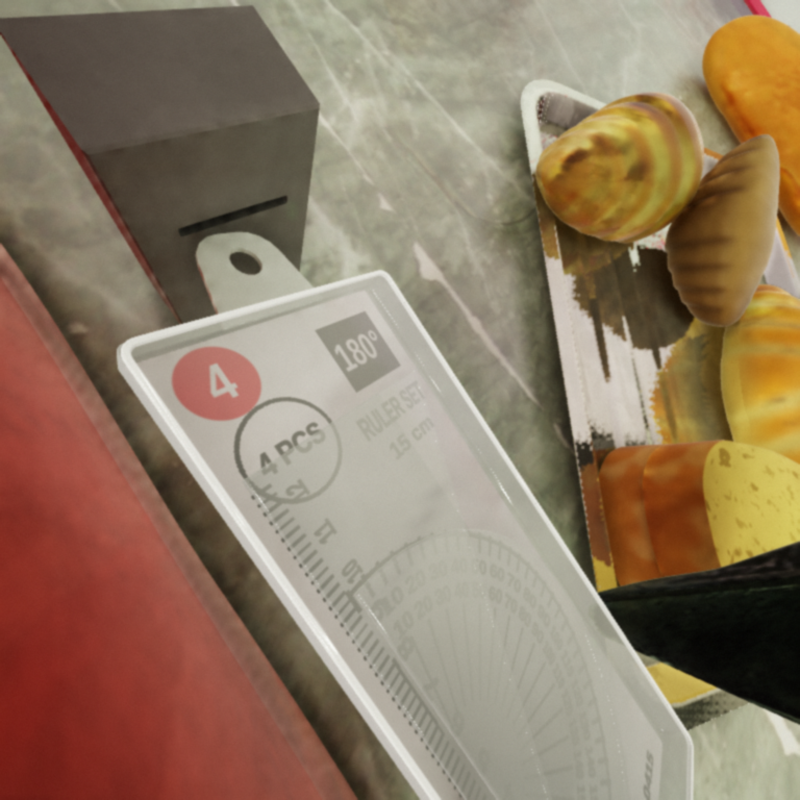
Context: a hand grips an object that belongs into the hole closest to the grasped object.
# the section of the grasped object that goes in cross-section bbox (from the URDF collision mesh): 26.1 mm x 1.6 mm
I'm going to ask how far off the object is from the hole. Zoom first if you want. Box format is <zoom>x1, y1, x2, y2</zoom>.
<zoom>20, 130, 490, 600</zoom>
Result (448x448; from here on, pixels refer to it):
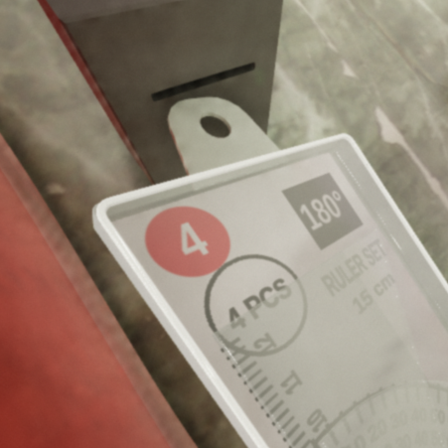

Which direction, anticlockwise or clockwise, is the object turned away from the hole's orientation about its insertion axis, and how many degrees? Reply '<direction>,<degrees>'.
clockwise,18.4

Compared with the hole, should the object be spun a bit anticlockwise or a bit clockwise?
anticlockwise

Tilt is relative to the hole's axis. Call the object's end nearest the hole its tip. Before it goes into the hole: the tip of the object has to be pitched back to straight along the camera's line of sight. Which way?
Away from the lens

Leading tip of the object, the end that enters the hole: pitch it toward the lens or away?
Away

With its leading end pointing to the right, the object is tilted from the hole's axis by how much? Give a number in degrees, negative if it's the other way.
0.9

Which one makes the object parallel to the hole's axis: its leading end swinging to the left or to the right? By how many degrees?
0.9° left

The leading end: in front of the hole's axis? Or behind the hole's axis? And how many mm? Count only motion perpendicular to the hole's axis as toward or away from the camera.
0.9 mm in front
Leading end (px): (197, 99)
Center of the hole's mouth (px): (207, 80)
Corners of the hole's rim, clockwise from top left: (150, 93), (255, 61), (254, 69), (153, 102)
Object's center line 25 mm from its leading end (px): (253, 184)
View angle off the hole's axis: 54.7°
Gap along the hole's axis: 3.5 mm
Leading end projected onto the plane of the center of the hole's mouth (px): (189, 87)
